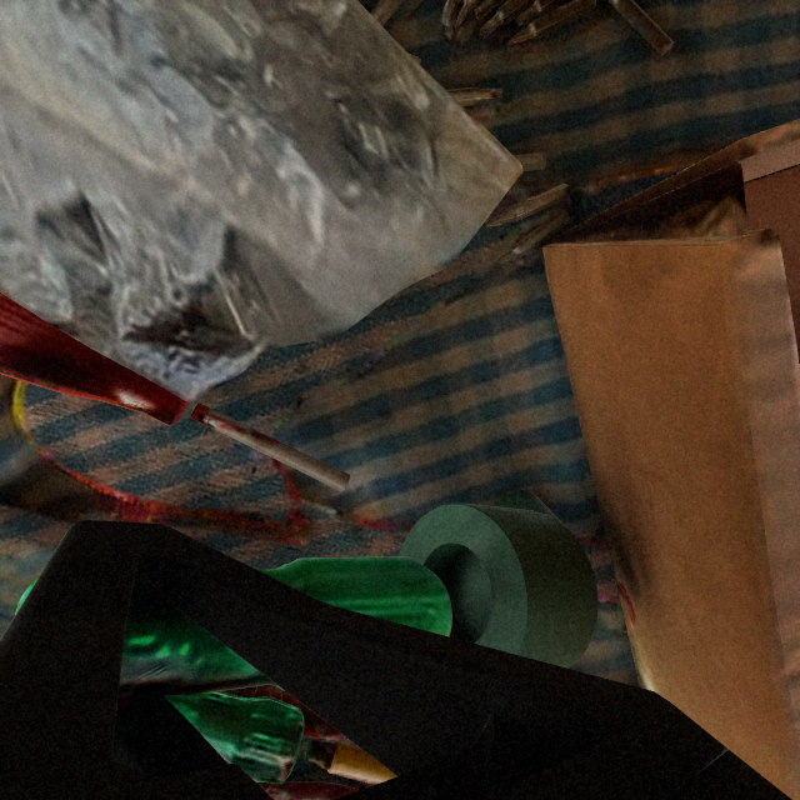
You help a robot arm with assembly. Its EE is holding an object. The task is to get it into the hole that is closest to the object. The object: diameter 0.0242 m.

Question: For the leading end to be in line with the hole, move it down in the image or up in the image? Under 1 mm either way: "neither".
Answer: up
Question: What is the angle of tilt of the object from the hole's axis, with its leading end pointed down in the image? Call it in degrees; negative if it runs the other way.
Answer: 0
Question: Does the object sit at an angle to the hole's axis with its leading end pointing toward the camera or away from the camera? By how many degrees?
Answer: 0°
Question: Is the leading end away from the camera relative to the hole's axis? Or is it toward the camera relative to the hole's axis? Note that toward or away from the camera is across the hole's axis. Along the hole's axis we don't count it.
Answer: toward
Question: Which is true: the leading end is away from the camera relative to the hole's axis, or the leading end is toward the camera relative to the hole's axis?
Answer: toward
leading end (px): (425, 611)
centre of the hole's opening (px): (452, 594)
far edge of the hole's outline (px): (418, 597)
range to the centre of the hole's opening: 14.7 cm
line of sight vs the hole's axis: 42°
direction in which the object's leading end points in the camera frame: [0.74, 0.18, 0.65]
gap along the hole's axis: 15 mm
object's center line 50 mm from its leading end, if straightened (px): (213, 629)
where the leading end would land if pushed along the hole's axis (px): (468, 607)
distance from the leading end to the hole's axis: 6 mm
